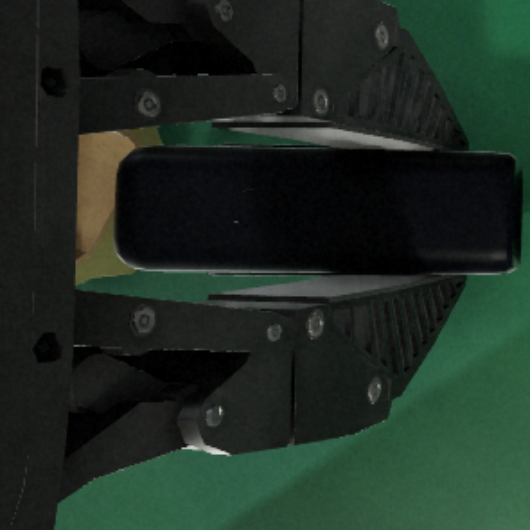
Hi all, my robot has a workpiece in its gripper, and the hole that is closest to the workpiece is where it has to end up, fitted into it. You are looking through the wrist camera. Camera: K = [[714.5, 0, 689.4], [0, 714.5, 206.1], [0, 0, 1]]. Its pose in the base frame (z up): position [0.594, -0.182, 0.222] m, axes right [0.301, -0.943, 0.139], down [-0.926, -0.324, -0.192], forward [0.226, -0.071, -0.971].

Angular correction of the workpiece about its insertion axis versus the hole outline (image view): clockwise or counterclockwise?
clockwise

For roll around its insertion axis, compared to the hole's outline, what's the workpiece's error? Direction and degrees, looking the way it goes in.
Counterclockwise 9°

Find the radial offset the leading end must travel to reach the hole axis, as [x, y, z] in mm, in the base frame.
[-1.8, 0.0, 9.6]

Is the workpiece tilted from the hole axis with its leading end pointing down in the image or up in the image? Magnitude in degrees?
down, 17 deg

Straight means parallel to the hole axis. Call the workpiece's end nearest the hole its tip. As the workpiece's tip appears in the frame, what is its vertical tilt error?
Tip tilted down

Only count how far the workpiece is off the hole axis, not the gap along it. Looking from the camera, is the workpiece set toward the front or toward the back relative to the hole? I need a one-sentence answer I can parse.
It is set toward the back.

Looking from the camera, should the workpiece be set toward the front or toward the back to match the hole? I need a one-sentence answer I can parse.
It should be set toward the front.

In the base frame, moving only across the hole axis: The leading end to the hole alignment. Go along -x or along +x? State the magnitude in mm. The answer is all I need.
-x, 1.8 mm

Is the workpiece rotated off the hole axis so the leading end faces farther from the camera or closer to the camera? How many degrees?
farther, 5 deg

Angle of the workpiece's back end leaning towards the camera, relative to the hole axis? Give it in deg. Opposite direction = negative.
5

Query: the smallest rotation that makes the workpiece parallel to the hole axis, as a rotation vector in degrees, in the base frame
[4, 0, -17]

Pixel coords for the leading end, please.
(149, 209)

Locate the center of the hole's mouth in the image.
(67, 190)

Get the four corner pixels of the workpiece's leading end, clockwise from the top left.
(111, 148), (186, 161), (181, 261), (105, 264)

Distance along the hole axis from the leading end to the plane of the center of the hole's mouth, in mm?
13.5 mm

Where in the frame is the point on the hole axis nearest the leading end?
(122, 208)

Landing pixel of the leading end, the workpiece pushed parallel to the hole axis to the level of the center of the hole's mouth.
(97, 192)

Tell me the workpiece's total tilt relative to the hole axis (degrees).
18 deg
